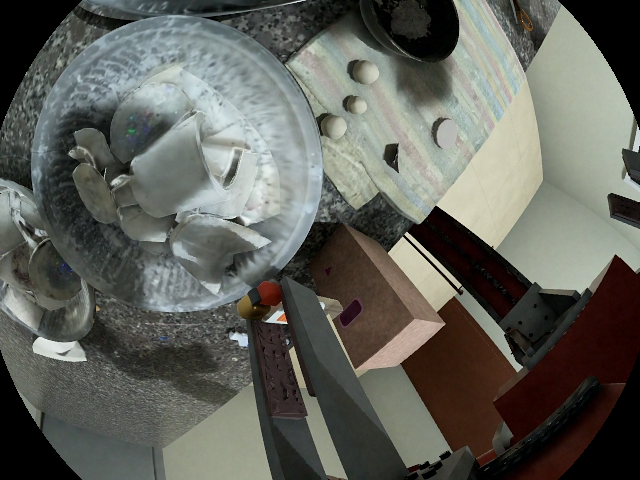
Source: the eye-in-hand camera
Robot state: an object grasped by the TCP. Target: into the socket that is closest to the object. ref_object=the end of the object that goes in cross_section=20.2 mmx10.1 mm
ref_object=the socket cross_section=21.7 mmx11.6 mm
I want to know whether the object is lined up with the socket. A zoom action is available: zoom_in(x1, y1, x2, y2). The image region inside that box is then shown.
zoom_in(230, 250, 390, 410)
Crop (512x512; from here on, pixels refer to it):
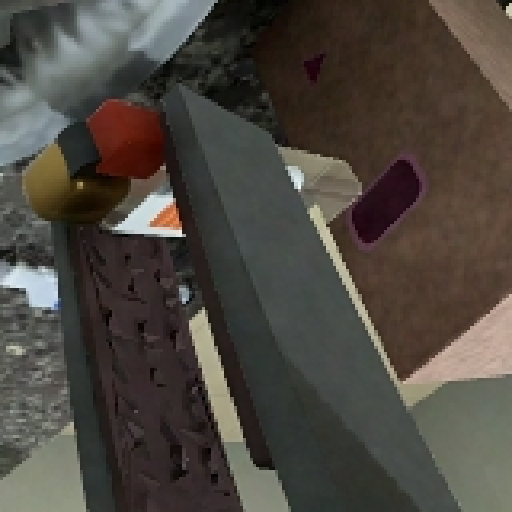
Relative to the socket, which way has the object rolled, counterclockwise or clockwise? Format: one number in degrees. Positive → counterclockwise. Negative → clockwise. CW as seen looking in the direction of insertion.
0
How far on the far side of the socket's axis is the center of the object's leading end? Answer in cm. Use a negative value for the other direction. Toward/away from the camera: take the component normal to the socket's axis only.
-0.05
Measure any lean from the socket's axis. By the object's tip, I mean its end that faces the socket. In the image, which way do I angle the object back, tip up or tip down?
Tip down
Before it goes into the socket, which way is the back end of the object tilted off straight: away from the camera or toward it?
The back end is tilted 18° toward the camera.
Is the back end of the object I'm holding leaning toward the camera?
Yes.
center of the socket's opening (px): (385, 202)
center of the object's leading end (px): (324, 202)
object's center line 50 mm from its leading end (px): (167, 179)
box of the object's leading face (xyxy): [287, 163, 364, 240]
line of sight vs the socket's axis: 44°
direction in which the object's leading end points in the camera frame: [0.54, 0.32, 0.78]
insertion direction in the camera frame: [0.76, 0.34, 0.55]
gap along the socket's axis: 1.86 cm
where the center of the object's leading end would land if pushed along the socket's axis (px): (384, 213)
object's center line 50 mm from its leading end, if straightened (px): (114, 155)
